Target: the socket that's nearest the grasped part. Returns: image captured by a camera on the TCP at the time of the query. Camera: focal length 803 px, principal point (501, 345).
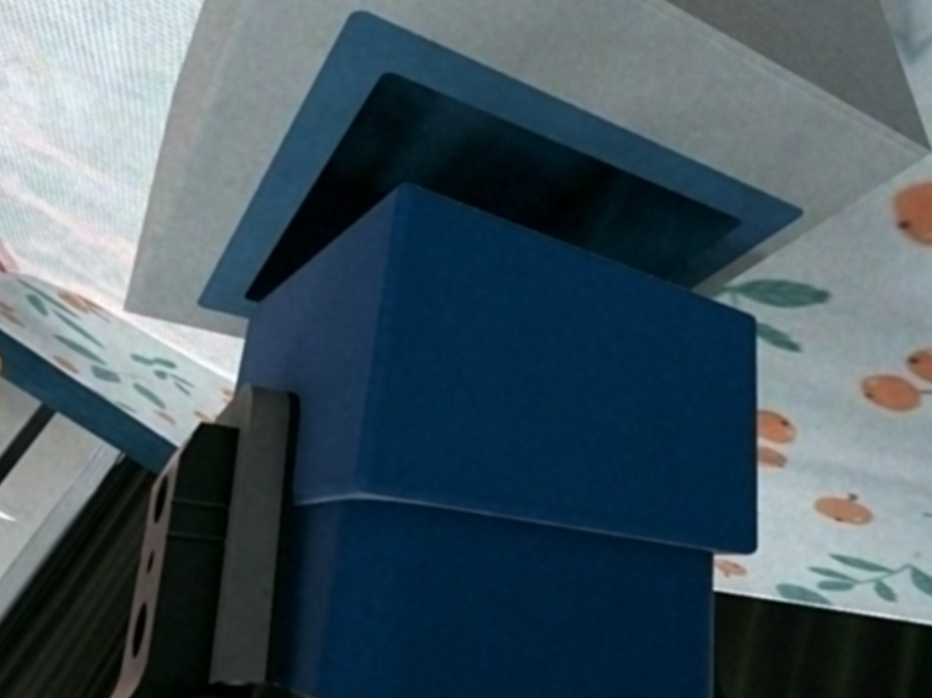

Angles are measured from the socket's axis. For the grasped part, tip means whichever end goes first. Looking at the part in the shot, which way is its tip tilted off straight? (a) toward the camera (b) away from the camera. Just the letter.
a
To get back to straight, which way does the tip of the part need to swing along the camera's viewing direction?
Away from the camera
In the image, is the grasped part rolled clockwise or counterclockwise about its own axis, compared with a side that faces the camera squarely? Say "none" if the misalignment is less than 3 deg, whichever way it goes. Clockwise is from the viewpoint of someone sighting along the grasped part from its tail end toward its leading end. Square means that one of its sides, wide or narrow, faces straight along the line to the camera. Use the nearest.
Clockwise
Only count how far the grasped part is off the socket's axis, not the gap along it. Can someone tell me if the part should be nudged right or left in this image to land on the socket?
It should be nudged left.
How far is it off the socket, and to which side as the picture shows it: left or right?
1.4 mm to the right
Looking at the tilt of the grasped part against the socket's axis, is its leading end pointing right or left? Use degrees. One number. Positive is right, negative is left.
6
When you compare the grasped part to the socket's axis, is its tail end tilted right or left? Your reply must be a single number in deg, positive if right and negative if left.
-6
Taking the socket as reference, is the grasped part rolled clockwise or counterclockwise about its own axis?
Clockwise
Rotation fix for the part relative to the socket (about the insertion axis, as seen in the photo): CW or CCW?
CCW
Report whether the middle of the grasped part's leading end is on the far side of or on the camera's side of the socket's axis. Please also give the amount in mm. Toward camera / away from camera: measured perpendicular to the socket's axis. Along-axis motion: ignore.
Far side, 0.7 mm
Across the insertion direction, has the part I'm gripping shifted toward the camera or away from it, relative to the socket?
It has shifted away from the camera.
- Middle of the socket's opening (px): (478, 262)
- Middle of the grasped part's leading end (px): (486, 310)
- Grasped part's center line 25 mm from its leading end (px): (471, 455)
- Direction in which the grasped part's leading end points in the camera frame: [0.09, -0.95, 0.30]
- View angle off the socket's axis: 56 deg
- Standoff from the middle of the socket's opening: 9.3 mm
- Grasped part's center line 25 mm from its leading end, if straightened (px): (488, 449)
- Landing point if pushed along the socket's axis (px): (485, 264)
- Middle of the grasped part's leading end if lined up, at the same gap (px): (478, 308)
